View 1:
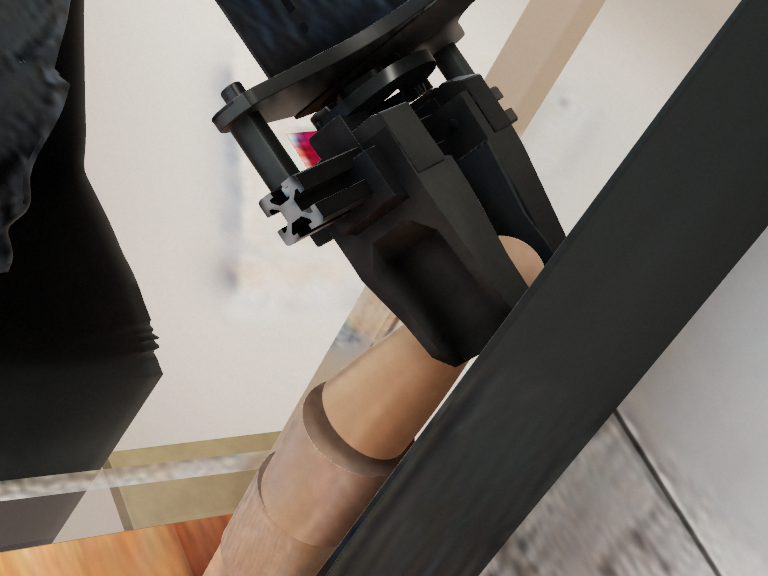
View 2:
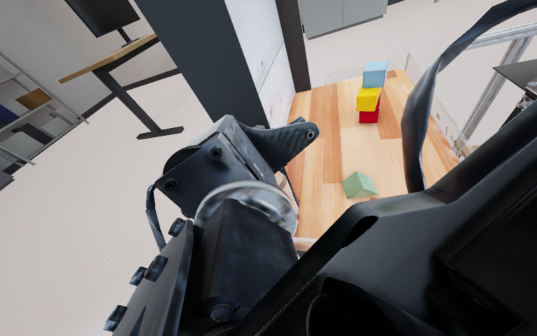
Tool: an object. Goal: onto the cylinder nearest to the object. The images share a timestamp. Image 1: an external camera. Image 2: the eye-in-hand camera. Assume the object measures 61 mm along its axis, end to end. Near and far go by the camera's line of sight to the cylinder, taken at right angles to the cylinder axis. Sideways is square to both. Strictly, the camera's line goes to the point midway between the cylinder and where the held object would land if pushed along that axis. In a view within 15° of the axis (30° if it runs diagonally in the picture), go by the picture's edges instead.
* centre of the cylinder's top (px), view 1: (359, 426)
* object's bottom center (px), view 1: (364, 416)
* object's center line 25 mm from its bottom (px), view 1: (427, 353)
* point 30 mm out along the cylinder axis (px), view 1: (409, 344)
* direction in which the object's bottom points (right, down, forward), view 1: [-0.58, 0.61, 0.54]
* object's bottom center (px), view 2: (272, 180)
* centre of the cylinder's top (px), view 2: (273, 182)
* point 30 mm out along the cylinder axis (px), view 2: (264, 164)
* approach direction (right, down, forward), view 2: [0.31, 0.64, 0.71]
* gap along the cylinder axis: 3 mm
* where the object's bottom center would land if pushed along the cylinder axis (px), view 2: (273, 182)
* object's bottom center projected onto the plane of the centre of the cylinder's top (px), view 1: (359, 425)

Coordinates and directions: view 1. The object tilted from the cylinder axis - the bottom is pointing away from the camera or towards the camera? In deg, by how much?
7.1° towards

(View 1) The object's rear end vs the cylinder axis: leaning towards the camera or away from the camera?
away

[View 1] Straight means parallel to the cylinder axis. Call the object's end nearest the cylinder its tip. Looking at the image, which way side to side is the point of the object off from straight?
Left
